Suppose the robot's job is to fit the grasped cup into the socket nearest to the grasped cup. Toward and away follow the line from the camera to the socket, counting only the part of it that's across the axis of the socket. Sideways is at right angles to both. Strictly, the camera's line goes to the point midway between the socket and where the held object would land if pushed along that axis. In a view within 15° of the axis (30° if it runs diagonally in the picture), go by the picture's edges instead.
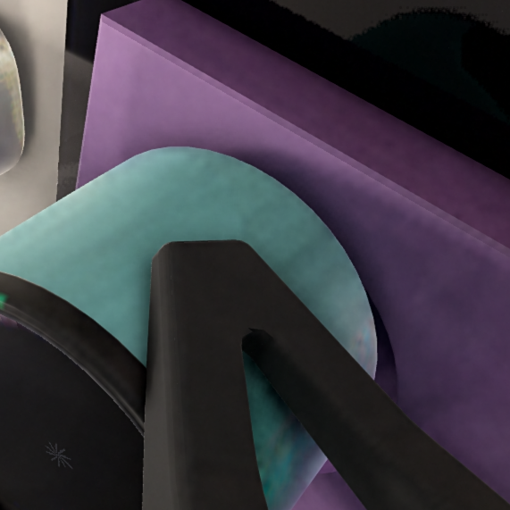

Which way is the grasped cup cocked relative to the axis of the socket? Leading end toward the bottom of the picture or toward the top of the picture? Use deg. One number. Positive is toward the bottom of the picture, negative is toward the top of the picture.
-1
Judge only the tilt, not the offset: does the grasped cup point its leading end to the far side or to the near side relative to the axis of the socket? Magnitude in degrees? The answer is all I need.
far side, 1°
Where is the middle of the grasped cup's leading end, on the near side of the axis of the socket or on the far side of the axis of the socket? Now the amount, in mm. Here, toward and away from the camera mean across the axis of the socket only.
near side, 10.0 mm
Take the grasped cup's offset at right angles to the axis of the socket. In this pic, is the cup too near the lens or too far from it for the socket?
Too near
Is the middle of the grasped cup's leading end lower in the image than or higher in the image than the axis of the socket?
higher
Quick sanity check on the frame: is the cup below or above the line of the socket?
Above
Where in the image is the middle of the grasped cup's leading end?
(225, 300)
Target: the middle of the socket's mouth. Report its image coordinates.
(245, 338)
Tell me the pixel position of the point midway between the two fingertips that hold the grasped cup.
(106, 336)
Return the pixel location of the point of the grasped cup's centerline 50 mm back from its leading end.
(31, 478)
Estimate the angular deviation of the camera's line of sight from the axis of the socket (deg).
49°
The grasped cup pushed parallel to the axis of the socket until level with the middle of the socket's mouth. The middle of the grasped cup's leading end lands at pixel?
(243, 284)
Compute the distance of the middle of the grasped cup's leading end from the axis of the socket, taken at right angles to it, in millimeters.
12.8 mm
